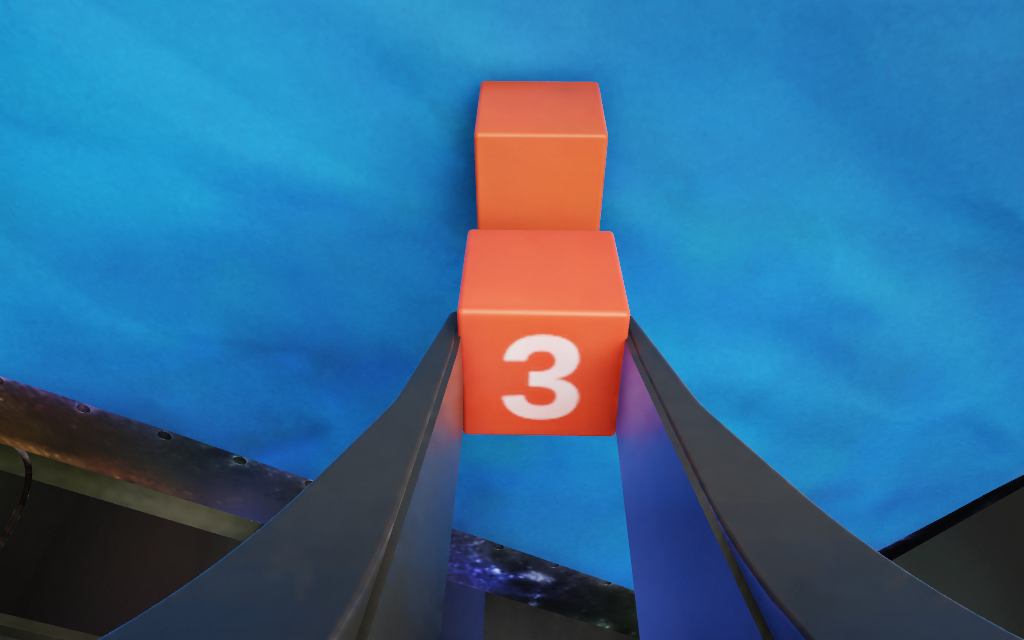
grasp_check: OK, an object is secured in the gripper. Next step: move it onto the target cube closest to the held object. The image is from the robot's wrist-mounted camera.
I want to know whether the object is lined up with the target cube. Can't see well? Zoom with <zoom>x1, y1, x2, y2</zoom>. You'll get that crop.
<zoom>370, 70, 810, 510</zoom>
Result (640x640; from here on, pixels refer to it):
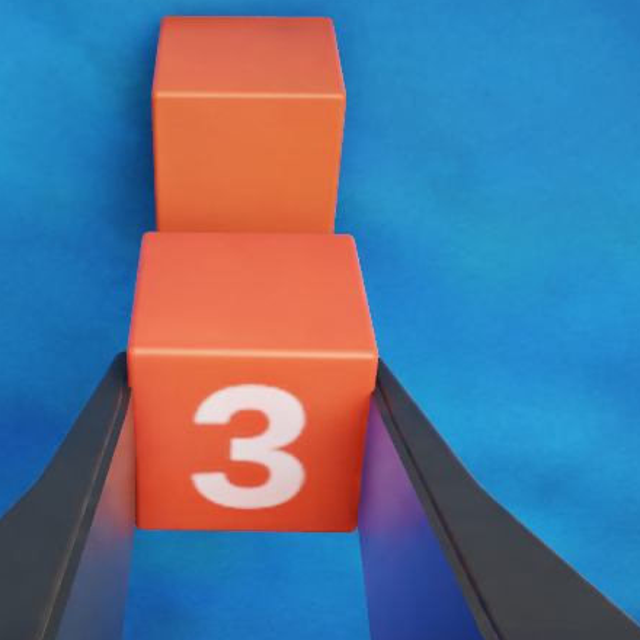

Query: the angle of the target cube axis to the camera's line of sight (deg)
31°

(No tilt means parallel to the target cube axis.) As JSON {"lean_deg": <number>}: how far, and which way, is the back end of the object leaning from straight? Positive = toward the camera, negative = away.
{"lean_deg": 5}

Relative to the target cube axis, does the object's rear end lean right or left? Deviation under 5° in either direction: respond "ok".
ok

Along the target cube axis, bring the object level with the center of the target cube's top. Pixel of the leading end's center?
(244, 227)

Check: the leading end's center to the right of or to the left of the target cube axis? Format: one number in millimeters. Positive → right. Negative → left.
-1

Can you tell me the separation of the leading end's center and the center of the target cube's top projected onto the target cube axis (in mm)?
25 mm

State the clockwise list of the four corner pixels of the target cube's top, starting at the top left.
(149, 91), (348, 93), (332, 257), (156, 255)

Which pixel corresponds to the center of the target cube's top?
(246, 179)

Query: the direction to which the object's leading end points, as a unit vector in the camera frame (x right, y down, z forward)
[0.01, -0.58, 0.81]

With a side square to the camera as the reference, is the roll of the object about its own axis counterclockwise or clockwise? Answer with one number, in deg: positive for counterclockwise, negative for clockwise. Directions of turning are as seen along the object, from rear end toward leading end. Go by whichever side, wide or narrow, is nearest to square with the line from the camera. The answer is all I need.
-3

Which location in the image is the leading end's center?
(245, 319)

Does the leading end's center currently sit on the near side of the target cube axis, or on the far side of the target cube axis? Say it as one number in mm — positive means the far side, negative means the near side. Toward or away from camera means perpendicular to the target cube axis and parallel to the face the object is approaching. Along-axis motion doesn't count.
+9
